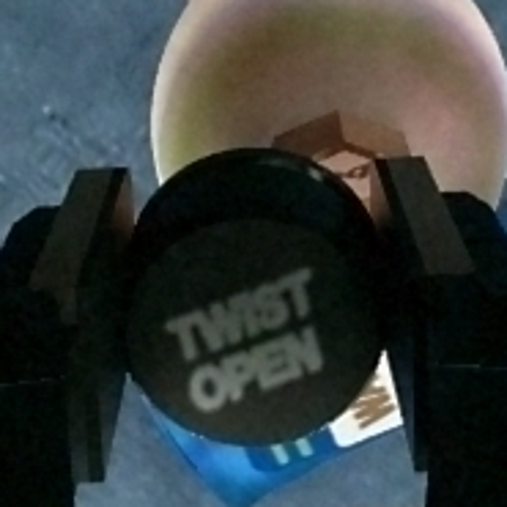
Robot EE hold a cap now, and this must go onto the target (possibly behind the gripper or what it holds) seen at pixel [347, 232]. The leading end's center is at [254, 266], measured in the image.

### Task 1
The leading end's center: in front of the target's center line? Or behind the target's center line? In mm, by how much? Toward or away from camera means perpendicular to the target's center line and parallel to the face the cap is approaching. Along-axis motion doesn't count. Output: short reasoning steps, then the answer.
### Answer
Leading end at [254, 266], target at [347, 232]
Gap along the axis ≈ 15.0 mm
Pushed straight on, it lands at [254, 217]
Its miss has a component of 22.5 px toward the viewer
Scale that way ≈ 6.57 px/mm
Offset = 22.5 / 6.57 = 3.4 mm
=> In front, 3.4 mm
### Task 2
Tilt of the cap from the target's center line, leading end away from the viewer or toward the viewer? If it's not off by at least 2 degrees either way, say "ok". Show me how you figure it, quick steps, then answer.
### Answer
If it were straight, the cap would be seen about 26° from end-on
It's seen about 27° from end-on
Its rear end leans 27 - 26 = 1° away from the viewer, so its leading end points toward the viewer
=> ok
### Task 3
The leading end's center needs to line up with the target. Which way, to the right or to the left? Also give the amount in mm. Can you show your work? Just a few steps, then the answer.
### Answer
Leading end at [254, 266], target at [347, 232]
Gap along the axis ≈ 15.0 mm
Pushed straight on, it lands at [254, 217]
Its miss has a component of 90.9 px to the left
Scale that way ≈ 7.04 px/mm
Offset = 90.9 / 7.04 = 12.9 mm
=> Right, 12.9 mm
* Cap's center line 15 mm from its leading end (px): [255, 327]
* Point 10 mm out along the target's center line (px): [353, 264]
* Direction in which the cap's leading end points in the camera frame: [0.01, -0.22, 0.97]
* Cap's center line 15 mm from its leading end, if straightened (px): [254, 324]
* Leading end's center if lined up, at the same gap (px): [356, 282]
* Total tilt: 1 degree
